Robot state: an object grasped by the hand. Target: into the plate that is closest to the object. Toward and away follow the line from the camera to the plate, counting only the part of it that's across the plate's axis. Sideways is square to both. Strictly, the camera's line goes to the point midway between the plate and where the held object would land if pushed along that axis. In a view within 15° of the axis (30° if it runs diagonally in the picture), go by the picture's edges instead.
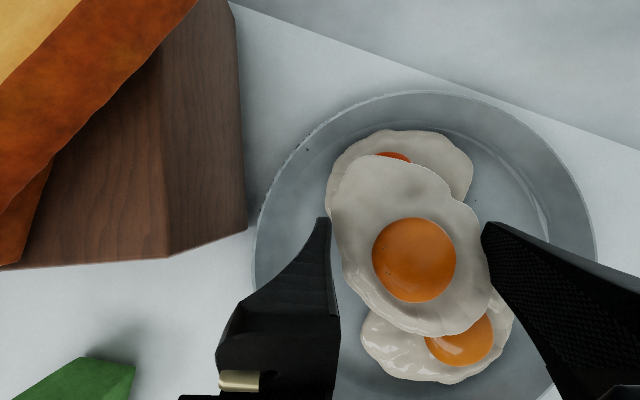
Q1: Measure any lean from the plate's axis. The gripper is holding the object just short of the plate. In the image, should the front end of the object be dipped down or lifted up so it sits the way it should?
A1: up

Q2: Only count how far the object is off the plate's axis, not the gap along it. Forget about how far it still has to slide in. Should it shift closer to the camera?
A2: No

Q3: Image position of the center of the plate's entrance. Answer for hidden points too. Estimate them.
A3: (428, 263)

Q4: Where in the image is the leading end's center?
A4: (408, 242)

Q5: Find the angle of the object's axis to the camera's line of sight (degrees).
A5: 23

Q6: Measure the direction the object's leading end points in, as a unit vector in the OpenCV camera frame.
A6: [-0.05, 0.13, 0.99]

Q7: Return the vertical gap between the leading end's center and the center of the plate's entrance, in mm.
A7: 5

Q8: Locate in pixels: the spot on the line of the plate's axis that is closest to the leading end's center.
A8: (433, 265)

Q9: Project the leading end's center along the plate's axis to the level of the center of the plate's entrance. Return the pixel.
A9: (404, 241)
